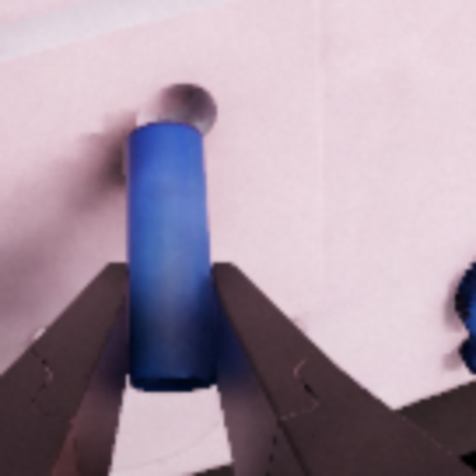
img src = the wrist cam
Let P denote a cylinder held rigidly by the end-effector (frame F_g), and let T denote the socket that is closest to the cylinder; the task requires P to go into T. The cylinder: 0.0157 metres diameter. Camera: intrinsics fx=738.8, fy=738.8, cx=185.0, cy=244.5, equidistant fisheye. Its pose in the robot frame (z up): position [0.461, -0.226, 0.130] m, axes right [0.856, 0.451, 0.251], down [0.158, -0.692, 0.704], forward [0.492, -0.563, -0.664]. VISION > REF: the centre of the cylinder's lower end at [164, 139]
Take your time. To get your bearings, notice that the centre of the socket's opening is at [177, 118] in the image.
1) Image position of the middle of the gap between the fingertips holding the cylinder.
[176, 275]
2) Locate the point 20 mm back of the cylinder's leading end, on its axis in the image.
[167, 231]
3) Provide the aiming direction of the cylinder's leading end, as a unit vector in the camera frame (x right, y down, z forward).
[-0.04, -0.93, 0.37]
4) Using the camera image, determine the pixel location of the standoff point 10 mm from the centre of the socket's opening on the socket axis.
[189, 147]
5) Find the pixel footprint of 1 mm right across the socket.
4.9
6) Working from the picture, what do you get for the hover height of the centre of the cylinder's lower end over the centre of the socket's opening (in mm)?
5.8
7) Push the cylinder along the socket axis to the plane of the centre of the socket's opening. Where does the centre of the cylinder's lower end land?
[158, 122]
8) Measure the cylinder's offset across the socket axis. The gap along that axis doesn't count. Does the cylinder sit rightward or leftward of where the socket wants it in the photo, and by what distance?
Leftward, 4.0 mm
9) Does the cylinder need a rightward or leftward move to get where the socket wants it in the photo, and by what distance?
Rightward, 4.0 mm
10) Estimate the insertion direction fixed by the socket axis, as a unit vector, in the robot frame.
[0.00, 0.00, -1.00]
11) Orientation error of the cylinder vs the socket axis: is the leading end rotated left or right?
right
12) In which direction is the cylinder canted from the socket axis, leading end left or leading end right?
right
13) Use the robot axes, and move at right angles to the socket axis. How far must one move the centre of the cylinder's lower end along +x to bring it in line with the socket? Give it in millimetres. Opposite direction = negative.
3.5
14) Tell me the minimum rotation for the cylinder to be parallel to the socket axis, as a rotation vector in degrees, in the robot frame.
[-25, 0, 0]
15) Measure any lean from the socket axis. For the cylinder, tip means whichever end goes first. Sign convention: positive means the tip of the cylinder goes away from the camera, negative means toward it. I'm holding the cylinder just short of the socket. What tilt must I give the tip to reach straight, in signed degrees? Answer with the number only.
18.2
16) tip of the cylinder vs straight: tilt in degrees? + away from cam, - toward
-18.2°
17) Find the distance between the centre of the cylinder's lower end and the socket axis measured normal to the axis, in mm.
4.1
